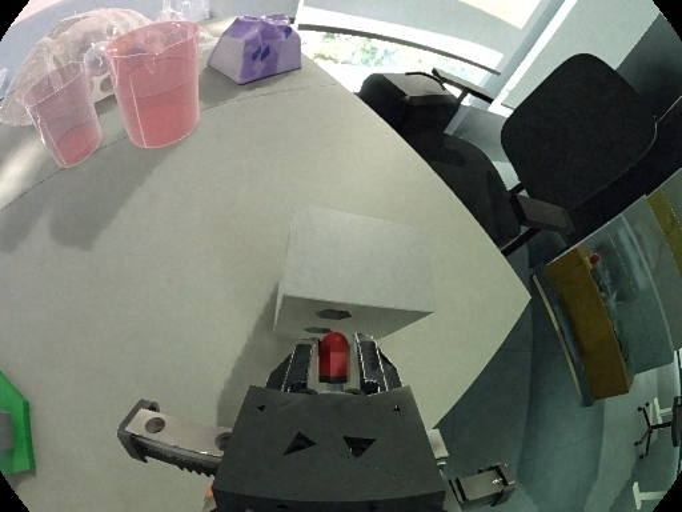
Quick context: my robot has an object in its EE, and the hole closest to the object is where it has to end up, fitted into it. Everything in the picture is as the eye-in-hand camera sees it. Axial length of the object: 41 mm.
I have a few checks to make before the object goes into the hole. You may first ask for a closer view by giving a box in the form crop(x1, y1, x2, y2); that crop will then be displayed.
crop(240, 290, 380, 430)
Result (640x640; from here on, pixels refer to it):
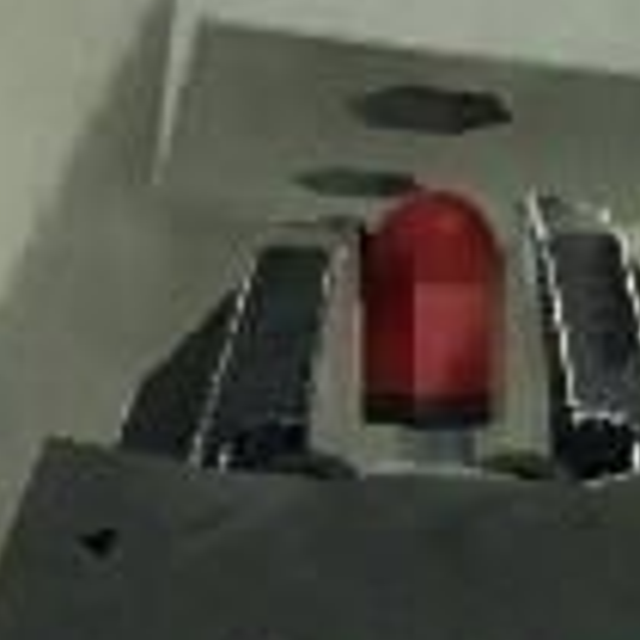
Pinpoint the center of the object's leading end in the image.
(433, 189)
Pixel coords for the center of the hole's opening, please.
(428, 111)
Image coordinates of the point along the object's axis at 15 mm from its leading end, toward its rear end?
(434, 328)
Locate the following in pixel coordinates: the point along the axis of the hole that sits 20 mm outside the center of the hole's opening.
(420, 298)
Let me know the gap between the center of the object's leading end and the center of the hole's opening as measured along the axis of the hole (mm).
8
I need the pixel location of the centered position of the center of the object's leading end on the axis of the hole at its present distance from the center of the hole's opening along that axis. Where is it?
(425, 180)
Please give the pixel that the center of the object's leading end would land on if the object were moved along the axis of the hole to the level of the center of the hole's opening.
(436, 122)
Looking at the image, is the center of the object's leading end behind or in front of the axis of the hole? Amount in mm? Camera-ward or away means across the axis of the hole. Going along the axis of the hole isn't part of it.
Unclear from this view: probably between 1 mm behind and 11 mm behind. I'd look again from closer, or from another side.
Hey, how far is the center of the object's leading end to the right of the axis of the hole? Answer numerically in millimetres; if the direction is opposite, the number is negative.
1
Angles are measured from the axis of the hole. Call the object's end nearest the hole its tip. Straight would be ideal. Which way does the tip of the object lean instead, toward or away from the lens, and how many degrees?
Toward the lens, 8°
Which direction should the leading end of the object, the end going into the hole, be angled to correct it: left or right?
right
